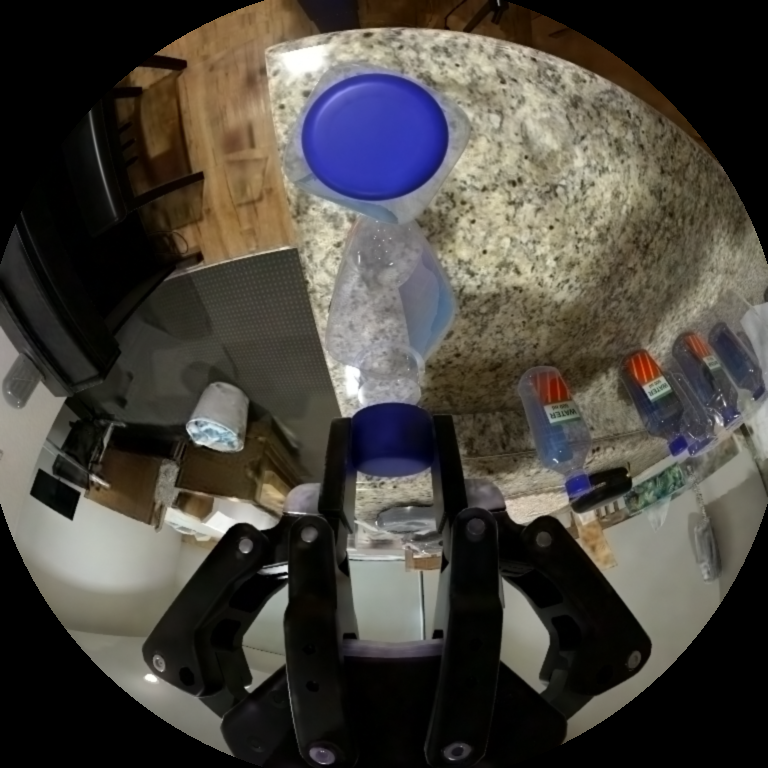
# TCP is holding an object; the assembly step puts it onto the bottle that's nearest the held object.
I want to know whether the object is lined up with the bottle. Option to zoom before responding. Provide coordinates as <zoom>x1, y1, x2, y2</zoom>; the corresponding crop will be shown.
<zoom>330, 360, 480, 510</zoom>
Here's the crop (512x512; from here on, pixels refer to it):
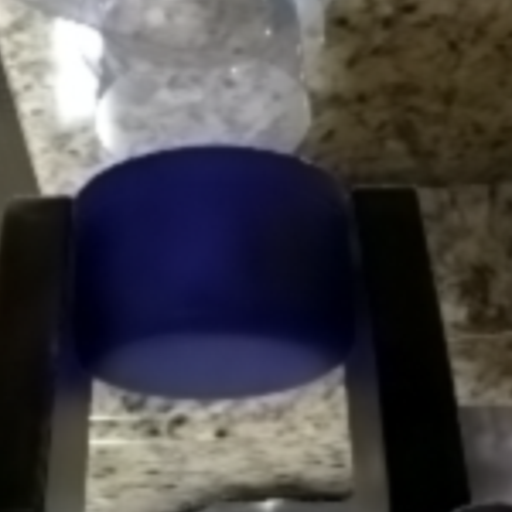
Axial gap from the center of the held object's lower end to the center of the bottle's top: 12.7 mm
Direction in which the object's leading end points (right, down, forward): [-0.01, -0.83, 0.56]
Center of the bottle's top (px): (203,122)
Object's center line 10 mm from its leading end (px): (212,296)
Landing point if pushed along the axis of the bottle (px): (206,122)
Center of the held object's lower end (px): (210,212)
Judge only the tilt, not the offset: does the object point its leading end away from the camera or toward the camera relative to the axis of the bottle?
Toward
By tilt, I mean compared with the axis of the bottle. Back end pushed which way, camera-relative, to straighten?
Toward the camera.
